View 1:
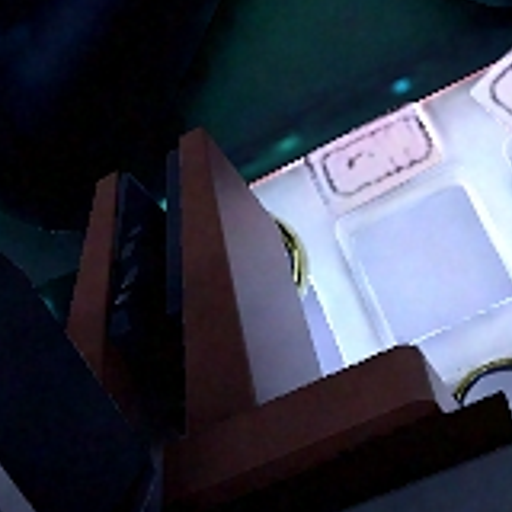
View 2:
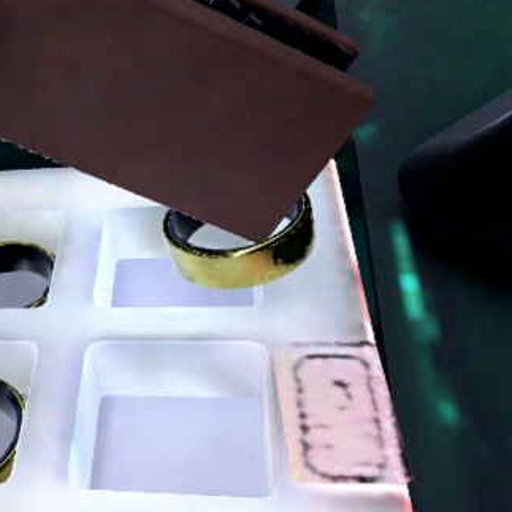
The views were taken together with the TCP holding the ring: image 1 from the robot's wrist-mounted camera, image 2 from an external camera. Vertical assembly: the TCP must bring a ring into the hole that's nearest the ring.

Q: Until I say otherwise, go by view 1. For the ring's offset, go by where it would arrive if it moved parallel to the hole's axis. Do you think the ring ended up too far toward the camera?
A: No
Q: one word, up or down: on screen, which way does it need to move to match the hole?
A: down
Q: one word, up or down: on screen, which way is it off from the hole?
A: up
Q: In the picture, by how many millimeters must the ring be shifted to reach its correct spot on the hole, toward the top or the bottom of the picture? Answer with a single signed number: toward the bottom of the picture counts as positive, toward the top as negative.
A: +10.7 mm
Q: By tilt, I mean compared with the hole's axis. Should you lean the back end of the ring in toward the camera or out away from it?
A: away
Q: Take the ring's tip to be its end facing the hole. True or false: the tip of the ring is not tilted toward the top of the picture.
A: False
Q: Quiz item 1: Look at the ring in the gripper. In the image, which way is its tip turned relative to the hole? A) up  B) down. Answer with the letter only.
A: A
